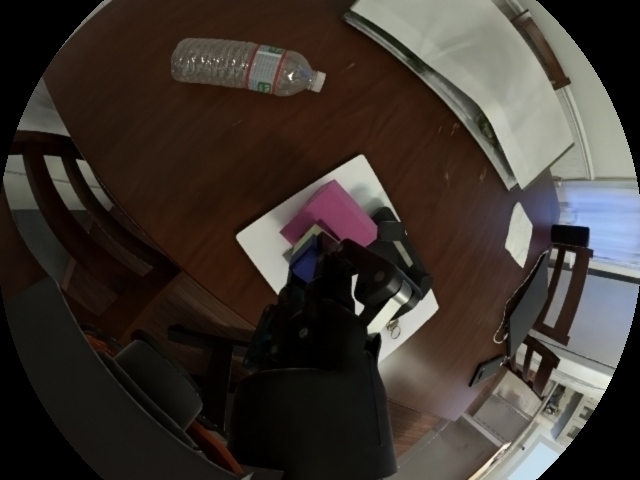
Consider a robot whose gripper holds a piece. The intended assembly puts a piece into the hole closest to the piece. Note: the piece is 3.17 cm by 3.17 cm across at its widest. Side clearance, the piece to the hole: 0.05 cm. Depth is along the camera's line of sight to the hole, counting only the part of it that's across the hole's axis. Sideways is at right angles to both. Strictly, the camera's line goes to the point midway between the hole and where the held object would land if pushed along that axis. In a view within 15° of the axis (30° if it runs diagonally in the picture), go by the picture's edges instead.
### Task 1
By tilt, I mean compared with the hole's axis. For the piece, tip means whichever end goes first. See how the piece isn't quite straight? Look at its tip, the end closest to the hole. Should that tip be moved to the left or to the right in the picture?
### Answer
Right
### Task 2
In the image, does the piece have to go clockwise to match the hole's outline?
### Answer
Yes.
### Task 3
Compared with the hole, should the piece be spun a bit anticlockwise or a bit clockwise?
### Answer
clockwise
